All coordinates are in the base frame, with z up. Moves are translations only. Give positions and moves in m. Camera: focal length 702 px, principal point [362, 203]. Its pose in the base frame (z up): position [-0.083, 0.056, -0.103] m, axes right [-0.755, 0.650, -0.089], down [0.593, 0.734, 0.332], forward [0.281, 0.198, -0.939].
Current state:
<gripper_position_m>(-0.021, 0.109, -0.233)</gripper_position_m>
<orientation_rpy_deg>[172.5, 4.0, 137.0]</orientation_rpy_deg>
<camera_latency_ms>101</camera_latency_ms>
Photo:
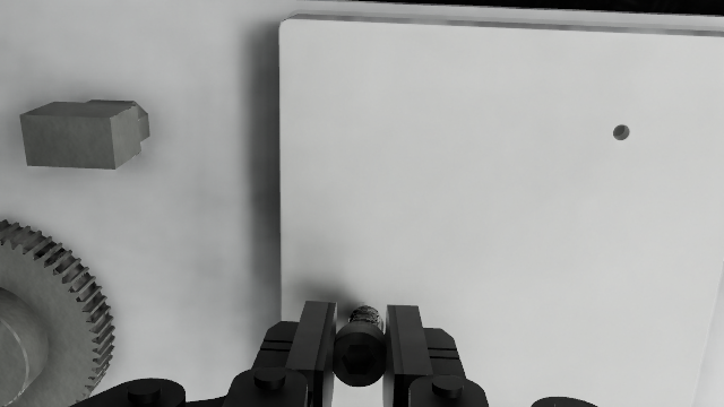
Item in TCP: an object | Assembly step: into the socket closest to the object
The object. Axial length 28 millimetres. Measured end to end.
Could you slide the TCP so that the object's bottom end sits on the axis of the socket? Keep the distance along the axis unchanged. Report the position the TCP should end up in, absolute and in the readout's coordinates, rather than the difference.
(-0.020, 0.110, -0.233)
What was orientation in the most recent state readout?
[172.5, 4.0, 137.0]
